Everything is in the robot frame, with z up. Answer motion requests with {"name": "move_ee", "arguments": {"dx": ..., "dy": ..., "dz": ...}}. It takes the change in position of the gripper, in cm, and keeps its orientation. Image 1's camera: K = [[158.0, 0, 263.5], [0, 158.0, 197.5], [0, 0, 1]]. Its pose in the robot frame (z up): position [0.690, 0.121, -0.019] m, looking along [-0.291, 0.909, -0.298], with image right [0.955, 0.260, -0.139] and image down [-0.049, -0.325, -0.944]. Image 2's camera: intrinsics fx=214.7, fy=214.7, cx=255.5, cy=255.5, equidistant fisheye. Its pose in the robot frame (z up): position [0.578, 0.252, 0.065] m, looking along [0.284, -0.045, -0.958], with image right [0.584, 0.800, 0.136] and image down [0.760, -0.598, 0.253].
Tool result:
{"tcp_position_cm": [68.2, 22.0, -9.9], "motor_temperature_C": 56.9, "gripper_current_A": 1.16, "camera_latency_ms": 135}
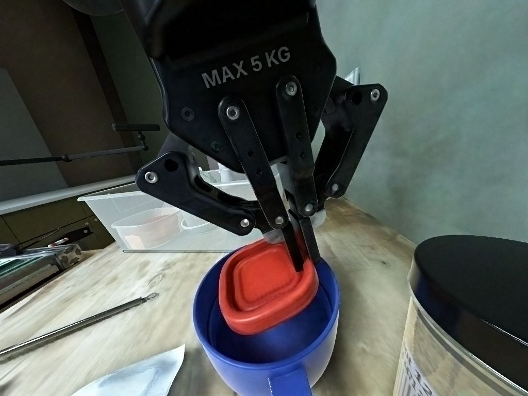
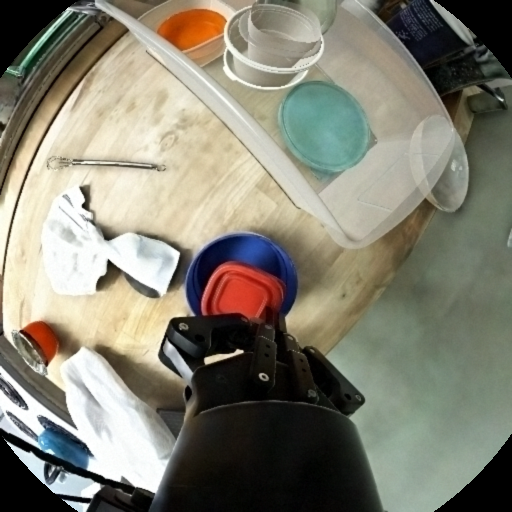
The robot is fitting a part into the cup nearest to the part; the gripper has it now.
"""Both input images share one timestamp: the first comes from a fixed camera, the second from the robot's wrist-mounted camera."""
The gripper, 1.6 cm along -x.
{"name": "move_ee", "arguments": {"dx": -1.6, "dy": 0.0, "dz": 0.0}}

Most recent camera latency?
135 ms

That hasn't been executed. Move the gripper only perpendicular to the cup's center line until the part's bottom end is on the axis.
{"name": "move_ee", "arguments": {"dx": -0.4, "dy": 0.3, "dz": 0.0}}
